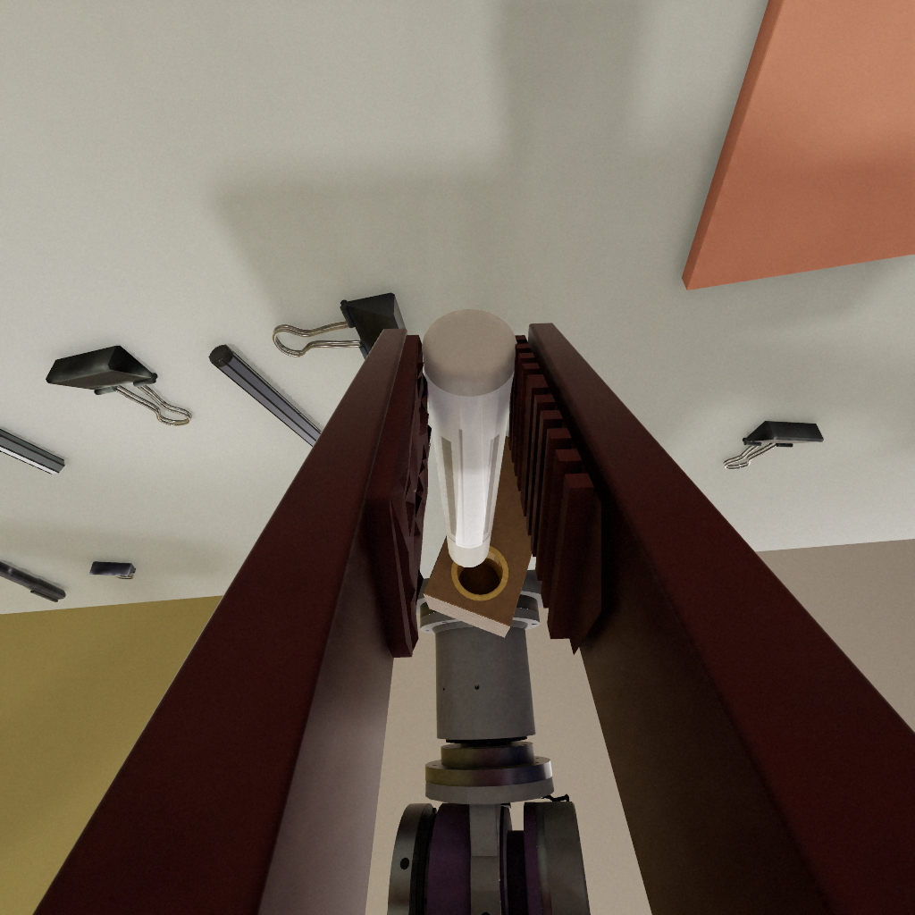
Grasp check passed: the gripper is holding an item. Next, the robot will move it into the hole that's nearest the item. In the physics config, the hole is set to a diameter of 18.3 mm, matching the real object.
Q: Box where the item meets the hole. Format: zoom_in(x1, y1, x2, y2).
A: zoom_in(400, 480, 530, 610)
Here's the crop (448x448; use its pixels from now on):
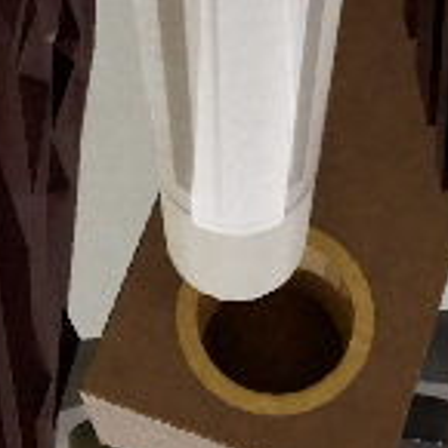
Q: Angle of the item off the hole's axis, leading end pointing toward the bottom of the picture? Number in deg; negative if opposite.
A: -0.6
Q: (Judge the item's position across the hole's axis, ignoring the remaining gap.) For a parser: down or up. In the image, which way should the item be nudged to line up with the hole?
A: down
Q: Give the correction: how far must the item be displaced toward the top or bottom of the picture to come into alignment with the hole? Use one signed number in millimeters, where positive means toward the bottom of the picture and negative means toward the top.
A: +2.6 mm
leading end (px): x=236, y=233
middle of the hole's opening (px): x=275, y=314
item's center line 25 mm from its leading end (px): x=236, y=151
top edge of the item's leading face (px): x=235, y=166
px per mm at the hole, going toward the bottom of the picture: 8.6
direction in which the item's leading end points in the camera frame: [0.02, 0.47, 0.88]
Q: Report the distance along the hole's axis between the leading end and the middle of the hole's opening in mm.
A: Can't tell exactly when looking along the axis: roughly 12 to 32 mm. A side view would settle it.
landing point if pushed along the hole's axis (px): x=236, y=292
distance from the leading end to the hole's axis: 5.2 mm
